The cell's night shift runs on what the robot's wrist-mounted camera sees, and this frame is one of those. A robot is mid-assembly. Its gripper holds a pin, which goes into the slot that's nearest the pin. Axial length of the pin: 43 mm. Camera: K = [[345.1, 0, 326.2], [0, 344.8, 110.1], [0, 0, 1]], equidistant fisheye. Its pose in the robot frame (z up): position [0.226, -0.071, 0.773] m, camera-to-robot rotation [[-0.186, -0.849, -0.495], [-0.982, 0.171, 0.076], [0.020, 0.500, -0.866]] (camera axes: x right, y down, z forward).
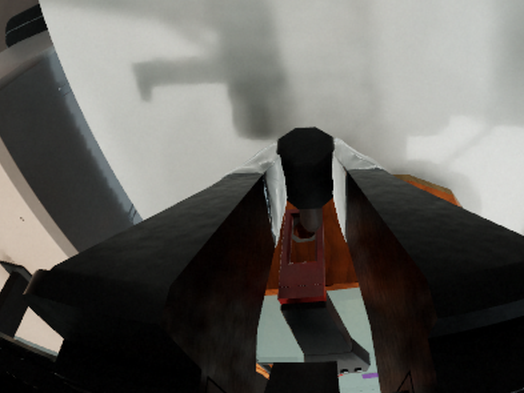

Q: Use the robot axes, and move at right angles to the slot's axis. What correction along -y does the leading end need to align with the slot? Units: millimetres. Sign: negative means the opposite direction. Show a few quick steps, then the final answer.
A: Move right ≈ -4.7 mm, along [0.00, -0.96, -0.27]
Move to the far side ≈ 0.7 mm, along [0.00, 0.27, -0.96]
y: -4.7 × -0.96 + 0.7 × 0.27 = 4.7 mm
Answer: -4.7

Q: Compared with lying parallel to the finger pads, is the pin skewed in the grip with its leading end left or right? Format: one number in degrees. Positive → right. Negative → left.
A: 0

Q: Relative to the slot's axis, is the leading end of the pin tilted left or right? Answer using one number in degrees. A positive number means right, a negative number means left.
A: -7

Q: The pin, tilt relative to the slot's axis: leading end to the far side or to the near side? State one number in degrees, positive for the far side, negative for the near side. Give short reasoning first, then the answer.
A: If it were straight, the pin would be seen about 43° from end-on
It's seen about 35° from end-on
Its tail end leans 43 - 35 = 8° to the near side, so its leading end points to the far side
Answer: 8

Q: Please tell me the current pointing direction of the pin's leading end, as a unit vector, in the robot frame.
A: [-0.98, 0.16, -0.10]

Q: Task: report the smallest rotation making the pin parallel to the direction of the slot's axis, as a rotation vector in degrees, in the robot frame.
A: [0, 6, 9]
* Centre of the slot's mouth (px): (302, 236)
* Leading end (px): (312, 227)
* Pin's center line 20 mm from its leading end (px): (309, 193)
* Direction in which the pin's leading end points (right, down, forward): [0.02, 0.81, 0.59]
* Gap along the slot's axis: 4.0 mm
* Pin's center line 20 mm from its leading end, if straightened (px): (300, 189)
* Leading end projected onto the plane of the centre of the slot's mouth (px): (314, 233)
